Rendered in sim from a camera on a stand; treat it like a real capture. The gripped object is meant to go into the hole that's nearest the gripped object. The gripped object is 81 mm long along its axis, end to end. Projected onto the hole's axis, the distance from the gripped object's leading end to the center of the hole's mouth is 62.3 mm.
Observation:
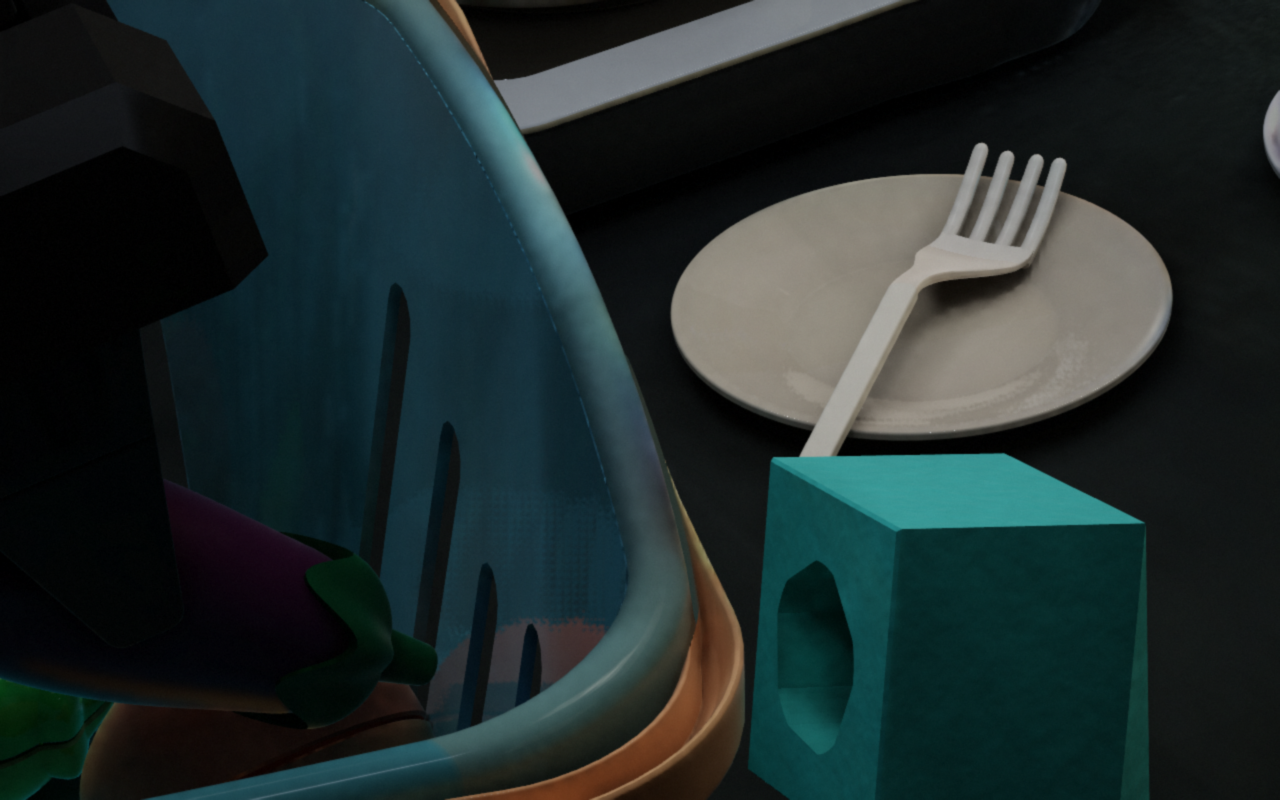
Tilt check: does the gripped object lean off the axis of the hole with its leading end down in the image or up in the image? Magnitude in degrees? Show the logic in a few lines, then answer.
Leading end at (431,667)
30 mm back along its center line: (252,619)
If it were straight, that would be at (236,673)
The difference has a component of 53.5 px up in the image
At about 6.85 px/mm, that's 53.5 / 6.85 = 7.8 mm
Its back end leans asin(7.8 / 30) = 15° that way, so its leading end points down in the image
Final answer: Down, 15°
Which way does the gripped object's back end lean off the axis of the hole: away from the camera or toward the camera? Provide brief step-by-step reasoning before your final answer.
If it were straight, the gripped object would be seen about 71° from end-on
It's seen about 64° from end-on
Its back end leans 71 - 64 = 7° toward the camera, so its leading end points away from the camera
Final answer: Toward
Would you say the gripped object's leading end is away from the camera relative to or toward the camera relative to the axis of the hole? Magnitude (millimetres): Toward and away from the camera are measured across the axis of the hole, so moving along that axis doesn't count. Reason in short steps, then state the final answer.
Leading end at (431,667), hole at (813,656)
Gap along the axis ≈ 62.3 mm
Pushed straight in, it lands at (813,653)
Its miss has a component of 0.2 px toward the camera
Scale that way ≈ 2.62 px/mm
Offset = 0.2 / 2.62 = 0.1 mm
Final answer: Toward, 0.1 mm
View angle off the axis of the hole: 66°
